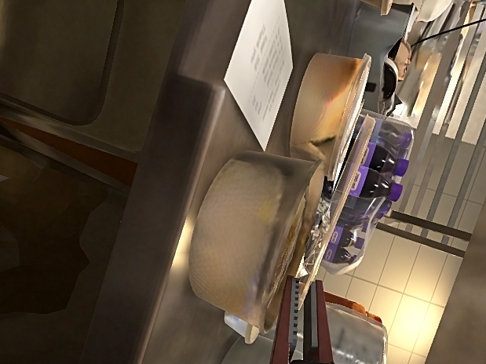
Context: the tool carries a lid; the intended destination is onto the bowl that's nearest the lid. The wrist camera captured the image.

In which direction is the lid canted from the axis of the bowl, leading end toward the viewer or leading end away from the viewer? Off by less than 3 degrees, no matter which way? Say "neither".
neither
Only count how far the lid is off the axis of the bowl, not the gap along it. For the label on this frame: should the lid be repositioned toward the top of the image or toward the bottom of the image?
Bottom
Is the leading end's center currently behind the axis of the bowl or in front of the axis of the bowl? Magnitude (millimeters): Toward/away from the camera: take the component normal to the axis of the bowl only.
Can't tell exactly from this view: somewhere between 26.0 mm in front and 1.0 mm in front. I'd look again from closer, or from another side.
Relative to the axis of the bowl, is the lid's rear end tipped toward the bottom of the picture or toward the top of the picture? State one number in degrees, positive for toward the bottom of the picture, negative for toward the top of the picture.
+3
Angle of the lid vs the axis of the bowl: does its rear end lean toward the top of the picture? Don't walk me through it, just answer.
No
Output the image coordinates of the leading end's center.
(327, 218)
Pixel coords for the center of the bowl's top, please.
(297, 249)
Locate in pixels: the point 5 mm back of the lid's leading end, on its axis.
(333, 220)
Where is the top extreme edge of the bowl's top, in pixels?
(325, 164)
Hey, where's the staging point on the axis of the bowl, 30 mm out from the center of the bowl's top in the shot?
(332, 260)
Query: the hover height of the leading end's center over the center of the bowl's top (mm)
15.5
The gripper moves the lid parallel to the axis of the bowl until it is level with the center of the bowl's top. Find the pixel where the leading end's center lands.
(308, 212)
